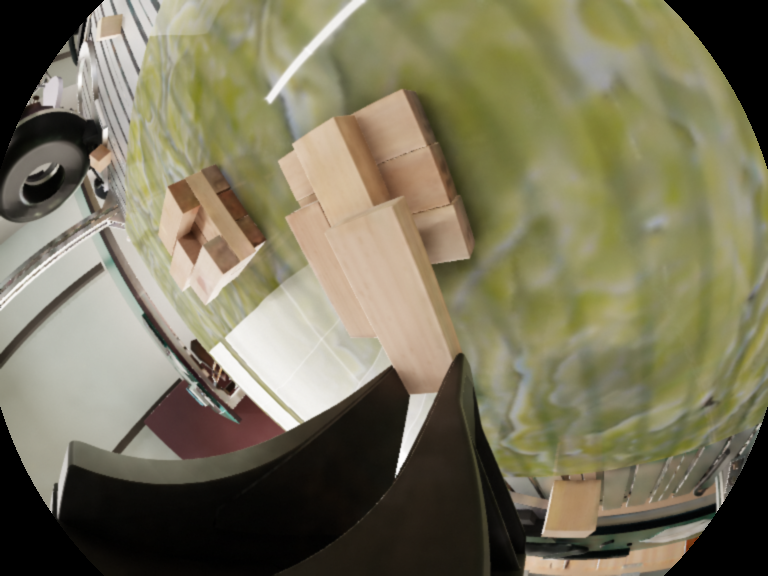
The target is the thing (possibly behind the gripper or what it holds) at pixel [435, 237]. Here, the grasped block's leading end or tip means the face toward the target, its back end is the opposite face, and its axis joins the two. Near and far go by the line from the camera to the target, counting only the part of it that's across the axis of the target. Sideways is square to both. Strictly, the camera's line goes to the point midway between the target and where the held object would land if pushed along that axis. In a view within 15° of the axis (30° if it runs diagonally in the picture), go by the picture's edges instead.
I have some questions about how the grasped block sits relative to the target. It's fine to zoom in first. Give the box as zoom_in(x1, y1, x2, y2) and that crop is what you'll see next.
zoom_in(290, 120, 560, 390)
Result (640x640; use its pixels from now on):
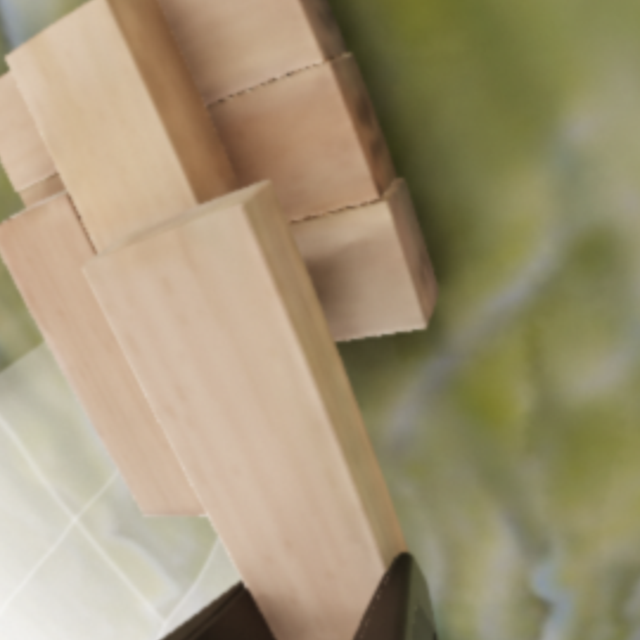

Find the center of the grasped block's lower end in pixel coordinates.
(288, 424)

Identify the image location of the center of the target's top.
(343, 278)

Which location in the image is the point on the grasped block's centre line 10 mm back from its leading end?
(274, 460)

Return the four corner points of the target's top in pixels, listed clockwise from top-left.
(258, 230), (389, 198), (429, 330), (304, 348)

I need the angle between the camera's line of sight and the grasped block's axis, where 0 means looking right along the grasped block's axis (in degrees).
35

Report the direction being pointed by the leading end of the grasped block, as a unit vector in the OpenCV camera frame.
[0.29, -0.50, 0.82]

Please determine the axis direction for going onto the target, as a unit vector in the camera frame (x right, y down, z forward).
[0.42, -0.55, 0.72]

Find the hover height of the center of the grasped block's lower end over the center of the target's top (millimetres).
24.7

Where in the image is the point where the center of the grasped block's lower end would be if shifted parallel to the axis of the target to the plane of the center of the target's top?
(334, 348)

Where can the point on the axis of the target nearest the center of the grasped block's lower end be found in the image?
(296, 347)

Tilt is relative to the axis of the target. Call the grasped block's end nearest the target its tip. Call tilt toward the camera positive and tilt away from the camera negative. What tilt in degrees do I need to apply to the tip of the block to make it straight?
+9°

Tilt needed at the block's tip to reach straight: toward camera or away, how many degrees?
Toward, 9°

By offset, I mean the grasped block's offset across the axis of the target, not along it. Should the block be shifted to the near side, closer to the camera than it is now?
Yes

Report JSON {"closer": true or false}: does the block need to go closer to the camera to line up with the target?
{"closer": true}

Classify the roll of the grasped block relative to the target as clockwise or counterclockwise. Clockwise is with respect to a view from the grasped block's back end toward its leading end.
counterclockwise

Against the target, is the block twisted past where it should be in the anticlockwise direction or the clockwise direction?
anticlockwise

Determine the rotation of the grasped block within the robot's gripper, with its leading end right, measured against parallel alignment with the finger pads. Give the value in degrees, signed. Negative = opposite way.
0

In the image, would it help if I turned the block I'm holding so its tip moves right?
Yes

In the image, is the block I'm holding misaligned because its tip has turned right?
No
